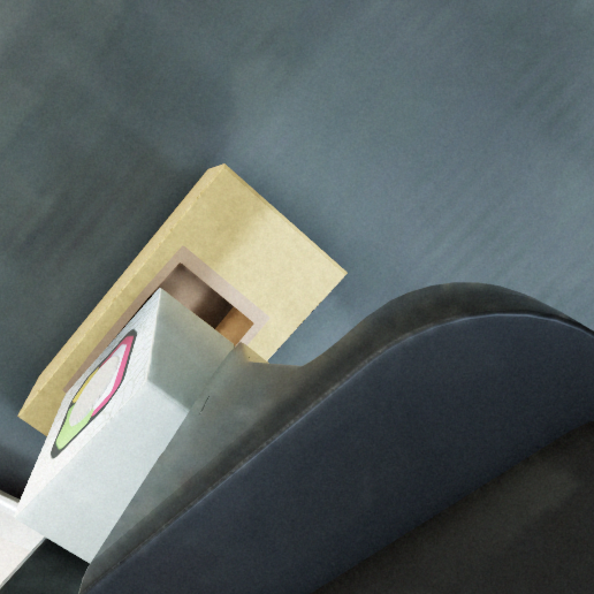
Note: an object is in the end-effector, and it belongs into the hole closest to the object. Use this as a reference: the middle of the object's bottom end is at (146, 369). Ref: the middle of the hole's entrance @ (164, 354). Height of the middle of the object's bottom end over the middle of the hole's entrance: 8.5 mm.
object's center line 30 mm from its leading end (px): (130, 459)
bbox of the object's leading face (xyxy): [65, 285, 234, 440]
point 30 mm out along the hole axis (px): (172, 407)
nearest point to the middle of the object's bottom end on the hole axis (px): (166, 366)
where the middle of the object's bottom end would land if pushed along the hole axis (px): (145, 357)
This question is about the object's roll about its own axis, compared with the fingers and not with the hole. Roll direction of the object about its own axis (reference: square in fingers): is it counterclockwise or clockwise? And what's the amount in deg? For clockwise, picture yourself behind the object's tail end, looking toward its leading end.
0°
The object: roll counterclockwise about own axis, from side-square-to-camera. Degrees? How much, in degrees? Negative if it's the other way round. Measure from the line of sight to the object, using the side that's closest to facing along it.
-30
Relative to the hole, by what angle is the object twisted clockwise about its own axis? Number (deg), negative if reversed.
-1
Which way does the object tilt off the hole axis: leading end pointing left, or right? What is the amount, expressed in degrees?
right, 7°
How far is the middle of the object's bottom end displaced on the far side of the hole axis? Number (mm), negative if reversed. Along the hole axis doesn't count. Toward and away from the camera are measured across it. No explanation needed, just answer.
0.2
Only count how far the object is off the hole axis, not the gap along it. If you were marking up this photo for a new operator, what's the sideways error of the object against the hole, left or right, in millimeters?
Left, 4.9 mm
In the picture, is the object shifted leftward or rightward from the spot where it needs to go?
It's shifted leftward.
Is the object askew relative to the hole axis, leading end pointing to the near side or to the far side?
near side
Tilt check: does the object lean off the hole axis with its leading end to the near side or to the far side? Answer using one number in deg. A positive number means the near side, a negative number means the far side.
10
